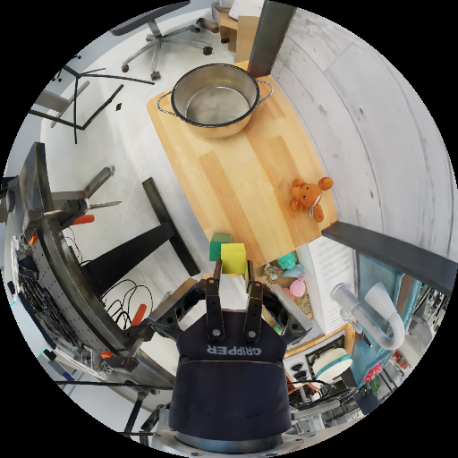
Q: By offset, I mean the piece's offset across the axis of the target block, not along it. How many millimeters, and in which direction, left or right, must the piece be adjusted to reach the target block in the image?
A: 16.5 mm, left
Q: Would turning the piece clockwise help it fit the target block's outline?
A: Yes.
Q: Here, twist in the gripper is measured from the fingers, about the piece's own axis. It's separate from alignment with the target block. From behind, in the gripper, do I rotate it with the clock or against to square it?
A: with
